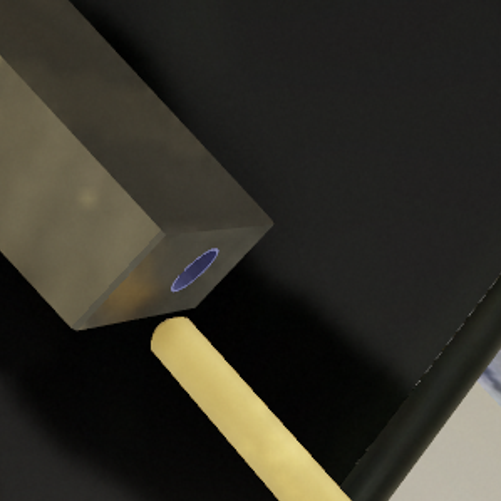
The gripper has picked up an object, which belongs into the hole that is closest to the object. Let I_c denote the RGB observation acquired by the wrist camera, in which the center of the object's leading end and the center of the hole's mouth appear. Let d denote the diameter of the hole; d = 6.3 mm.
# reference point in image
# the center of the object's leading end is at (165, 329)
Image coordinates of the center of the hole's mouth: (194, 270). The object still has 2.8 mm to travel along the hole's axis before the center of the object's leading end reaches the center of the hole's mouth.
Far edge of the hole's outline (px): (198, 275)
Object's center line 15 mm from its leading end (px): (245, 421)
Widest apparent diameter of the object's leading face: 48 px
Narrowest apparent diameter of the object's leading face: 24 px
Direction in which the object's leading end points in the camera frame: [-0.64, -0.69, 0.34]
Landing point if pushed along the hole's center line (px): (148, 311)
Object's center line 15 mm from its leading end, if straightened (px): (256, 428)

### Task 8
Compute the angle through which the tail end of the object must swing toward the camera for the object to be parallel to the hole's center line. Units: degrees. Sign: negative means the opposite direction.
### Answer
-18

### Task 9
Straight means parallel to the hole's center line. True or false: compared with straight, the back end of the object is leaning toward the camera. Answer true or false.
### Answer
true

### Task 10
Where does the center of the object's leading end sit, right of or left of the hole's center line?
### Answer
Left

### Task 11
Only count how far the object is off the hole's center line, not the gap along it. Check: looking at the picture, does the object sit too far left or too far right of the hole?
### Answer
Too far left
